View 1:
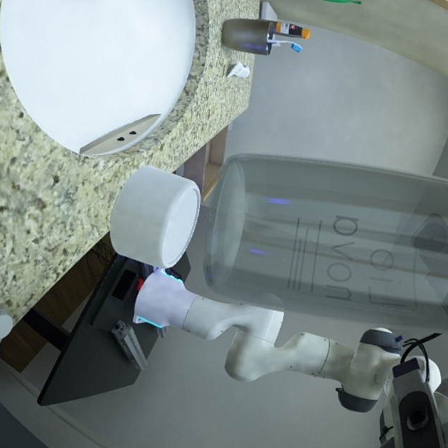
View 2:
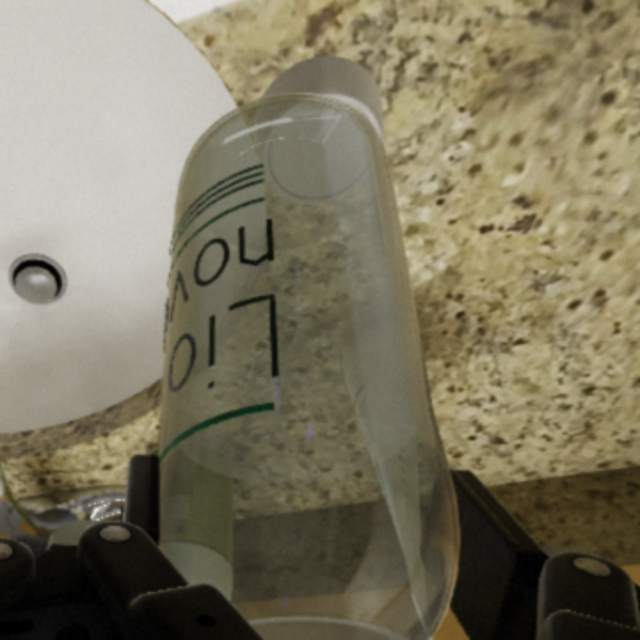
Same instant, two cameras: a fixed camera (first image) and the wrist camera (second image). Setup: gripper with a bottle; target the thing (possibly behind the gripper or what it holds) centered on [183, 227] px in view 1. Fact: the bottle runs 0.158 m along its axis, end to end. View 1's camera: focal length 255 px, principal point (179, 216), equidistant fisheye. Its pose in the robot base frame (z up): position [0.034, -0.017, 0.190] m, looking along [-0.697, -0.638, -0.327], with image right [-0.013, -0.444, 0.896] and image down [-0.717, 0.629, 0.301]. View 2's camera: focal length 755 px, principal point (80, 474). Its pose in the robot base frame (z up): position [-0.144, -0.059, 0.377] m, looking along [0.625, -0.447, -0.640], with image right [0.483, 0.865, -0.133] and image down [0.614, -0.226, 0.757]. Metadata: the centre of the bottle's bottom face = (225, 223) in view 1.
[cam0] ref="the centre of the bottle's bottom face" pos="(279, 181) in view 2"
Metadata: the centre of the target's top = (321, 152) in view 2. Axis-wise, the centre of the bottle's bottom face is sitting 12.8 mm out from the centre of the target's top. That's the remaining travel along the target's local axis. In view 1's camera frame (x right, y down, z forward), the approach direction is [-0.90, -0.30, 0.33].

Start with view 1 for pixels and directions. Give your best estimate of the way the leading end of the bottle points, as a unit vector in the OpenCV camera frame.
[-0.90, -0.13, 0.41]
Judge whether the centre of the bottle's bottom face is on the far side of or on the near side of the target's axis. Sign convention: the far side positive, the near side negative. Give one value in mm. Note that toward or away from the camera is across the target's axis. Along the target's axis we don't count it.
10.2
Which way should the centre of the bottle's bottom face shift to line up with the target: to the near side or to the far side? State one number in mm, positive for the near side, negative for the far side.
10.2
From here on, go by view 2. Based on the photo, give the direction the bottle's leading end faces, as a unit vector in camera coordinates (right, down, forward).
[0.10, -0.86, 0.49]
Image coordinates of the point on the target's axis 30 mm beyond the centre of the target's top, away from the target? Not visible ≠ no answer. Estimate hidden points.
(329, 209)
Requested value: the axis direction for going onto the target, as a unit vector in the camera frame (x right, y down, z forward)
[0.13, -0.76, 0.64]
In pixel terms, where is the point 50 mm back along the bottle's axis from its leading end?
(286, 320)
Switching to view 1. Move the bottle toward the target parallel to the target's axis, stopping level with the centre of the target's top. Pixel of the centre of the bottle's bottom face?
(195, 214)
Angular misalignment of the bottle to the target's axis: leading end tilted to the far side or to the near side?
far side
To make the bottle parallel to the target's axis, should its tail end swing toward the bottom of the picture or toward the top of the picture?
down
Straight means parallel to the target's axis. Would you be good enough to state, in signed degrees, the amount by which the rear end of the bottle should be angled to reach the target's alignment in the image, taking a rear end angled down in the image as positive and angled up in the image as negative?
+9°
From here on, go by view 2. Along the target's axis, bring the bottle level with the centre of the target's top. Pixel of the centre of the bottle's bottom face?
(277, 159)
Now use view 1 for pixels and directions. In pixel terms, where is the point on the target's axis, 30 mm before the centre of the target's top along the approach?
(262, 254)
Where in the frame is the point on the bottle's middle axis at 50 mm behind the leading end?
(352, 242)
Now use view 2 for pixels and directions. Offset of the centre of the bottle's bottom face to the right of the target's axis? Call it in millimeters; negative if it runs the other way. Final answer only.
-11.9
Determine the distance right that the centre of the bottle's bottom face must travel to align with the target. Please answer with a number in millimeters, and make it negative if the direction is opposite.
11.9
